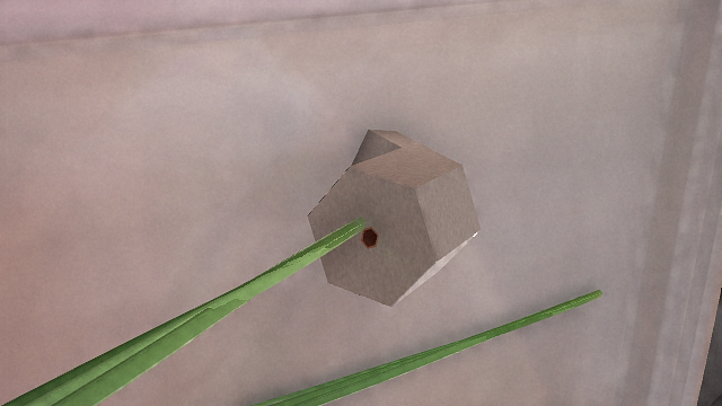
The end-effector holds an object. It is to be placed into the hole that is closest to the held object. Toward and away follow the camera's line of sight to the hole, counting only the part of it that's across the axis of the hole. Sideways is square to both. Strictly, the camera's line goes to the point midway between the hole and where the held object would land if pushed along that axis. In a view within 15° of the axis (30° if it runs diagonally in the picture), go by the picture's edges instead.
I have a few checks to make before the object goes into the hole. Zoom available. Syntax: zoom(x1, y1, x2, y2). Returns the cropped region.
zoom(290, 150, 410, 270)
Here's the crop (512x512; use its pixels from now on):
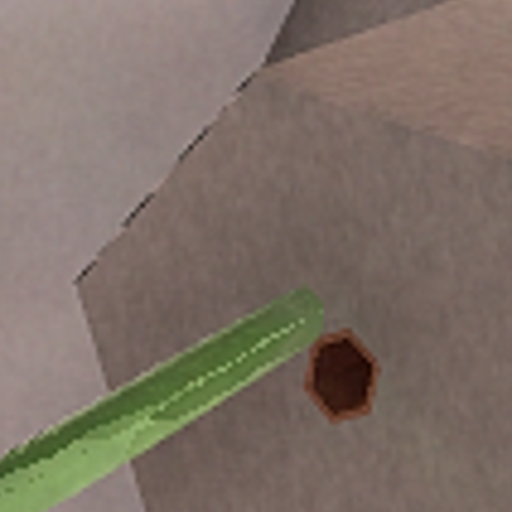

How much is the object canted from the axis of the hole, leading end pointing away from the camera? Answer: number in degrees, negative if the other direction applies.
6

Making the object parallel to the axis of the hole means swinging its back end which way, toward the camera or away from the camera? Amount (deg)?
away, 6°

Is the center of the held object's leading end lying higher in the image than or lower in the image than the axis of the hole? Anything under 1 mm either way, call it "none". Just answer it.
higher

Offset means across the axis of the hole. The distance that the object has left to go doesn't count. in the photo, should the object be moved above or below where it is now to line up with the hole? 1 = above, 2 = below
2
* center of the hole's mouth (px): (341, 376)
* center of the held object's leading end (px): (305, 313)
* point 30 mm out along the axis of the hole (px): (102, 508)
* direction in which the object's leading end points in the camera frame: [0.35, -0.18, 0.92]
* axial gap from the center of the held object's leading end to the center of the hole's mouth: 1 mm
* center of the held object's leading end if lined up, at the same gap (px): (335, 380)
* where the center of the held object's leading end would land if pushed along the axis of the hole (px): (312, 310)
